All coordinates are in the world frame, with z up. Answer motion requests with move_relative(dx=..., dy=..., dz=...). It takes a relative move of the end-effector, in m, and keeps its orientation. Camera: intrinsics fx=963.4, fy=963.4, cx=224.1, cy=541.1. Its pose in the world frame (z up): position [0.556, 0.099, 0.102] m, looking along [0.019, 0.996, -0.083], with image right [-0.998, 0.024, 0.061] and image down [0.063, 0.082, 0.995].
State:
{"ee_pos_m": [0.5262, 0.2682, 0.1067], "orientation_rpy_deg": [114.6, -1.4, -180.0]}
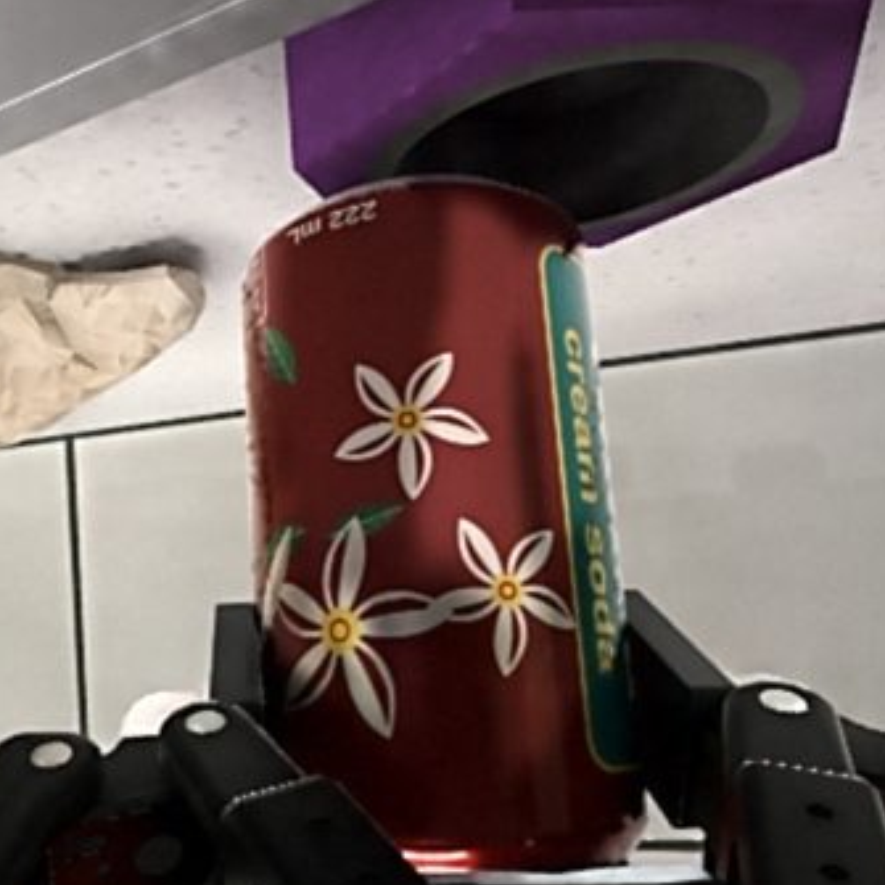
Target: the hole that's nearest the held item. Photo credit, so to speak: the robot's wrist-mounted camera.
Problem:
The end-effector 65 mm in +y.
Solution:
move_relative(dx=0.0000, dy=0.0650, dz=0.0000)
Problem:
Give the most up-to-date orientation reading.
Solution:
[114.6, -1.4, -180.0]
